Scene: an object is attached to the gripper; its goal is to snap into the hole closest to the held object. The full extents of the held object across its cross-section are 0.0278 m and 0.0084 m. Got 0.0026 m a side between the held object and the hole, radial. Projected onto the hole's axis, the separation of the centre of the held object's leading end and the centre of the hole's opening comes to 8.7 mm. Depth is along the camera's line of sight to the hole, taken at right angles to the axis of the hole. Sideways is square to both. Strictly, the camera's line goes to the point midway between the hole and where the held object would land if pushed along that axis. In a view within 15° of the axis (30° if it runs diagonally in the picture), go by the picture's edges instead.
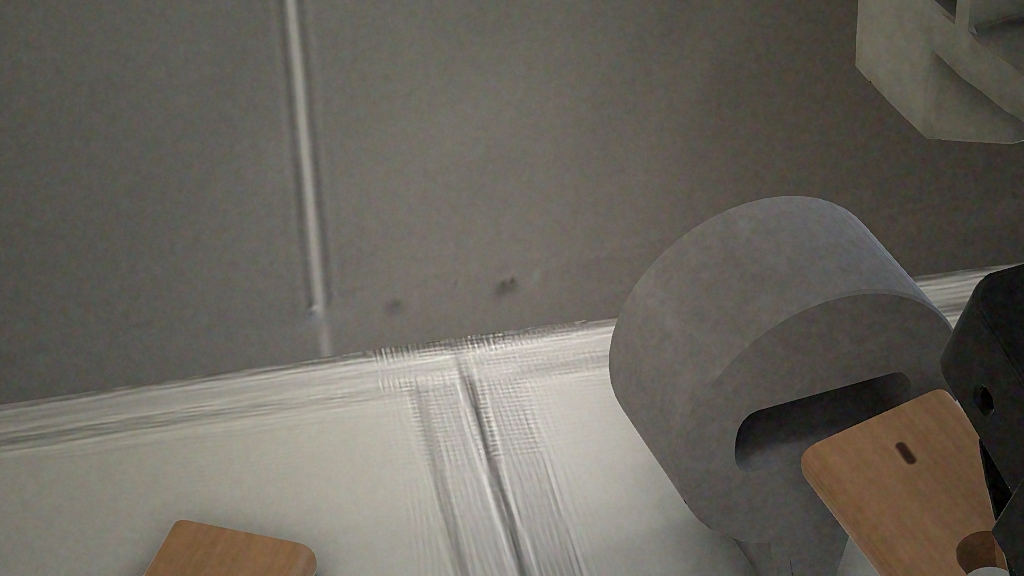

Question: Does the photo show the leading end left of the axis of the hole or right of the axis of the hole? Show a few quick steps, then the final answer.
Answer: Leading end at (876, 434), hole at (823, 422)
Gap along the axis ≈ 8.7 mm
Pushed straight in, it lands at (851, 403)
Its miss has a component of 33.5 px right
Scale that way ≈ 5.98 px/mm
Offset = 33.5 / 5.98 = 5.6 mm
=> Right
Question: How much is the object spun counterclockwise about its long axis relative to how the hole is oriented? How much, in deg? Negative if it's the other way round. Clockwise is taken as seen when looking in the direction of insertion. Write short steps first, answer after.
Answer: Across its leading end, its midline runs from (801, 468) to (950, 401)
Matched to the hole, that would run from (801, 456) to (950, 413)
So it's rolled about 11° counterclockwise
=> 11
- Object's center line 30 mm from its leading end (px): (970, 550)
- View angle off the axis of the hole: 50 deg
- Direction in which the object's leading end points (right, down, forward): [-0.37, -0.55, 0.75]
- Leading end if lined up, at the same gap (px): (848, 454)
